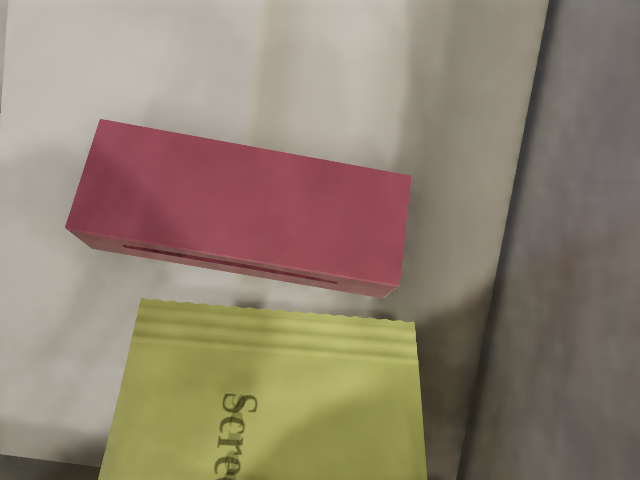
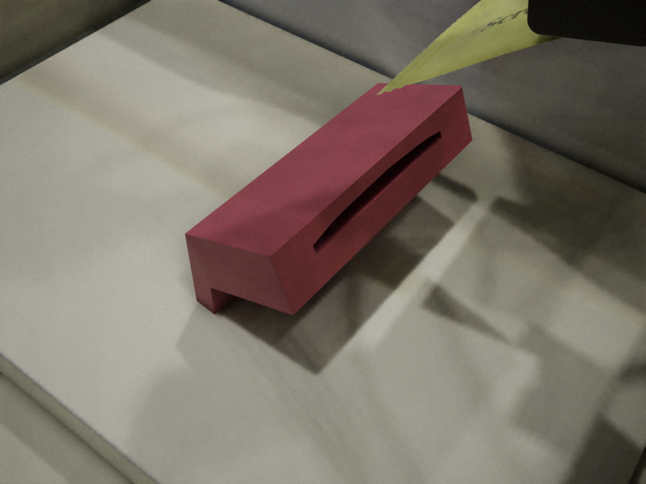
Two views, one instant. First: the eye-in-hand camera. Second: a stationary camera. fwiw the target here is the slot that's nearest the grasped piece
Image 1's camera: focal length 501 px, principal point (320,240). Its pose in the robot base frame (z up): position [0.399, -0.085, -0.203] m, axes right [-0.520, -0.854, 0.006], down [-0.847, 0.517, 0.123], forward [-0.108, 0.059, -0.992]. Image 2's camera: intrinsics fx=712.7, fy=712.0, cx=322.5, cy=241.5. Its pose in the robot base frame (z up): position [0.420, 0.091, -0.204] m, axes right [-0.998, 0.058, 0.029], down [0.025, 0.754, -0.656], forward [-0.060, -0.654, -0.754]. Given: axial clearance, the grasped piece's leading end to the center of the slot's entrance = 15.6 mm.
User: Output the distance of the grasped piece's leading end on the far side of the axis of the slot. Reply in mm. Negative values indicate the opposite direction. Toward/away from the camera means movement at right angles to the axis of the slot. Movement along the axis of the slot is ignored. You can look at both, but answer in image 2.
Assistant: -3.3
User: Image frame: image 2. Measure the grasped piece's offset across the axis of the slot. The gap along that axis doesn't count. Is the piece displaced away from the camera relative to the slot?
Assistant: No
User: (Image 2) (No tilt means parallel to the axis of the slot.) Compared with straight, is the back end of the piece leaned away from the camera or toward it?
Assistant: Toward the camera
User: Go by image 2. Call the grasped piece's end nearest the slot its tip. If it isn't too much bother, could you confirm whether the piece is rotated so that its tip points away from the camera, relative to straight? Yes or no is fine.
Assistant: Yes
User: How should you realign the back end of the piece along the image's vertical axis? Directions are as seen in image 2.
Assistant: Tilt it down
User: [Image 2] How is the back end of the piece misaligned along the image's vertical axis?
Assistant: Tilted up
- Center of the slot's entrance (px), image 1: (231,263)
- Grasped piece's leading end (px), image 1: (280,308)
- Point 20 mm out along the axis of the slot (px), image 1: (216,334)
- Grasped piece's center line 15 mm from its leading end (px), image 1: (273,380)
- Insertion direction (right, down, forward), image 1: [0.15, -0.94, 0.29]
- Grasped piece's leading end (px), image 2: (434,41)
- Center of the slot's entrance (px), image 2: (382,183)
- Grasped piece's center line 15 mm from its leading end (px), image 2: (485,25)
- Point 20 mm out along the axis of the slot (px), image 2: (442,192)
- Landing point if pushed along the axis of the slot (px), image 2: (385,42)
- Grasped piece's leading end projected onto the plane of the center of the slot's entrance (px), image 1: (292,239)
